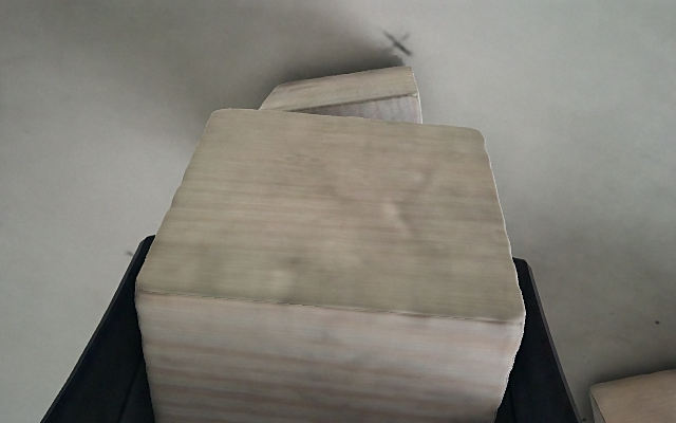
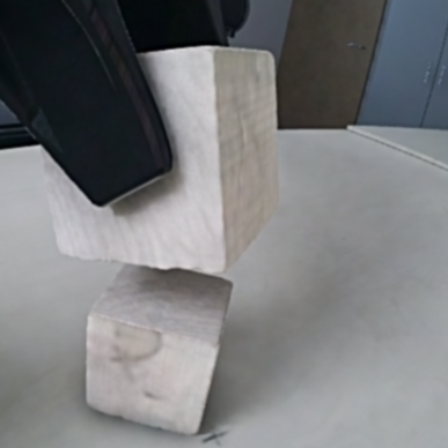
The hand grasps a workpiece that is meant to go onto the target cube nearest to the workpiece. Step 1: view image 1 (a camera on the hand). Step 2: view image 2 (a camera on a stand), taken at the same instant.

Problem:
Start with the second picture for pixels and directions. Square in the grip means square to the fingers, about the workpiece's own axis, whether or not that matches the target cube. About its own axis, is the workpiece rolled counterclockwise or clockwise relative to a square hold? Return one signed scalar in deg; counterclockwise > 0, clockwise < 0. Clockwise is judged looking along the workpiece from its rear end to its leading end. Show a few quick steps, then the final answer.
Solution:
Across its leading end, its midline runs from (107, 226) to (258, 237)
Square in the fingers, that would run from (106, 226) to (258, 236)
So it's rolled about 1° clockwise
Answer: -1
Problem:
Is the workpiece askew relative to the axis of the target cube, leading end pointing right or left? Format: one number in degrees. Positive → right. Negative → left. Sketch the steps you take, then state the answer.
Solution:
Leading end at (177, 231)
30 mm back along its center line: (167, 127)
If it were straight, that would be at (194, 130)
The difference has a component of 27.6 px left
At about 3.74 px/mm, that's 27.6 / 3.74 = 7.4 mm
Its rear end leans asin(7.4 / 30) = 14° that way, so its leading end points right
Answer: 14
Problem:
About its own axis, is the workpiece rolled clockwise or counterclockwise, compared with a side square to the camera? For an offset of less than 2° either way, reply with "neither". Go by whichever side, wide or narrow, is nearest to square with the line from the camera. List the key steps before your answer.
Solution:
Across its leading end, its midline runs from (107, 226) to (258, 237)
Square to the camera, that would run from (94, 240) to (260, 222)
So it's rolled about 28° clockwise
Answer: Clockwise
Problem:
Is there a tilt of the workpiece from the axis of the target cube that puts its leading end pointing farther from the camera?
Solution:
No
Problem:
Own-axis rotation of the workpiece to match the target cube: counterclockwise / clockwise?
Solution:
Counterclockwise
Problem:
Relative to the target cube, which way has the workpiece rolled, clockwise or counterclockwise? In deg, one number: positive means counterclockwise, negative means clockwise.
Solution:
-13
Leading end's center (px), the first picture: (340, 220)
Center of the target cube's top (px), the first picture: (346, 184)
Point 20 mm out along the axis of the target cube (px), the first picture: (342, 216)
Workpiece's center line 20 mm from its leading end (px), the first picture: (334, 288)
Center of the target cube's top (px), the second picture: (167, 294)
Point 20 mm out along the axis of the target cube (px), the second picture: (176, 237)
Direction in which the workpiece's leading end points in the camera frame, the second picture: [0.06, 0.92, 0.39]
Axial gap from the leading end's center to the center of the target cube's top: 21.7 mm
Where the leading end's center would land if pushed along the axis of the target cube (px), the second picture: (167, 293)
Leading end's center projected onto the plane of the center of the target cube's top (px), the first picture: (345, 186)
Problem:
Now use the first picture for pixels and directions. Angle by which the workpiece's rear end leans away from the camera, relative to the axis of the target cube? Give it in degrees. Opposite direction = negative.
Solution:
15
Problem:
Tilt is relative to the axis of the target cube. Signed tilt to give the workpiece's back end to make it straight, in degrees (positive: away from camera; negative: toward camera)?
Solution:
-15°
